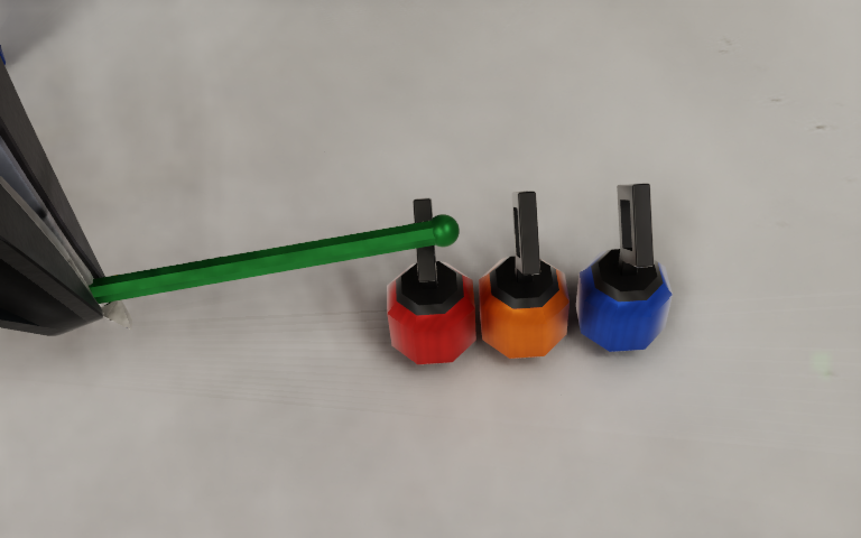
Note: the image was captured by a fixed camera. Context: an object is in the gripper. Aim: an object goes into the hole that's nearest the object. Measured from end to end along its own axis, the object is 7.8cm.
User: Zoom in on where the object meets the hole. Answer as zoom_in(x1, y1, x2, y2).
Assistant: zoom_in(300, 100, 650, 450)
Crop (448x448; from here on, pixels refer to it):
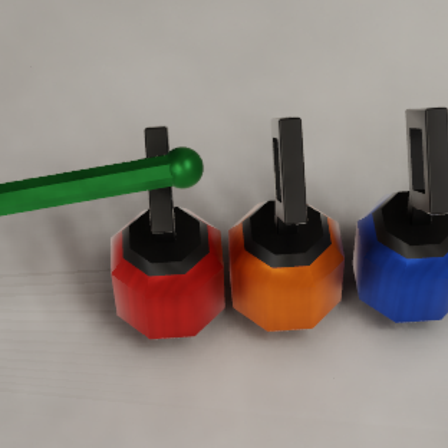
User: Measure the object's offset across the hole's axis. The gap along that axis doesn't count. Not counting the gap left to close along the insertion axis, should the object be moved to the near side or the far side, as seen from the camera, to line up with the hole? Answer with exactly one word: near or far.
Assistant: far
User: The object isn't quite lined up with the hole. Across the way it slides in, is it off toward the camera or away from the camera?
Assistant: toward
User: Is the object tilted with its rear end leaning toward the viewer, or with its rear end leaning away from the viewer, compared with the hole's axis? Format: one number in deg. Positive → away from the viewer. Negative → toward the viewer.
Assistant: -5
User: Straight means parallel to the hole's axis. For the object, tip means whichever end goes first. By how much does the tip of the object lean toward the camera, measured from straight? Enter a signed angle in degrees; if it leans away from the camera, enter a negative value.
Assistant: -5°
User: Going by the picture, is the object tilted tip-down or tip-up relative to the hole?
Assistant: tip-up
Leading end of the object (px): (203, 164)
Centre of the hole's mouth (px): (277, 169)
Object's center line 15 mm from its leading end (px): (86, 184)
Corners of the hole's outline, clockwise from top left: (273, 137), (278, 138), (282, 203), (276, 199)
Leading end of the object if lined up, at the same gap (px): (202, 174)
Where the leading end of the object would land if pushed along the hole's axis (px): (281, 158)
